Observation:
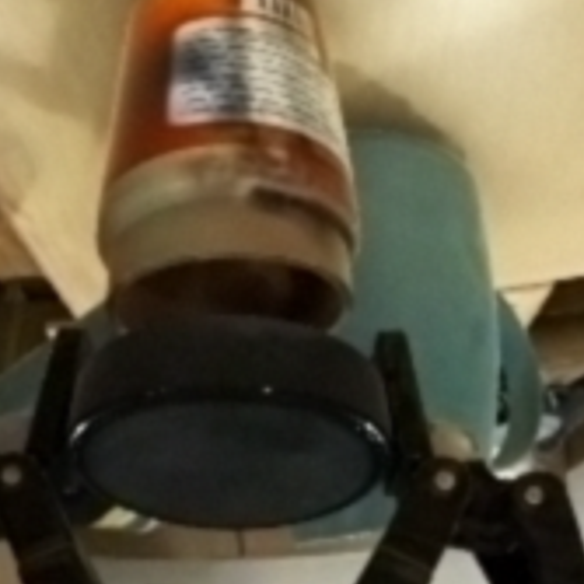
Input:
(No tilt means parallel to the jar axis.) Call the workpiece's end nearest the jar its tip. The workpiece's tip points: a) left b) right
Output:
b
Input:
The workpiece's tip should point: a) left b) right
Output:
a
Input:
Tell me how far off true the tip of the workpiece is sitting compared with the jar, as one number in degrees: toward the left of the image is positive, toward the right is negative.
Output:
-2°
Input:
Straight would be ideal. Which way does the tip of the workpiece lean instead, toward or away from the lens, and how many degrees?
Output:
Away from the lens, 15°
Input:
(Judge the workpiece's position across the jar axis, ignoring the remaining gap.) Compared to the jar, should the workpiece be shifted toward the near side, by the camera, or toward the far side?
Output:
Toward the far side, 4.4 mm.
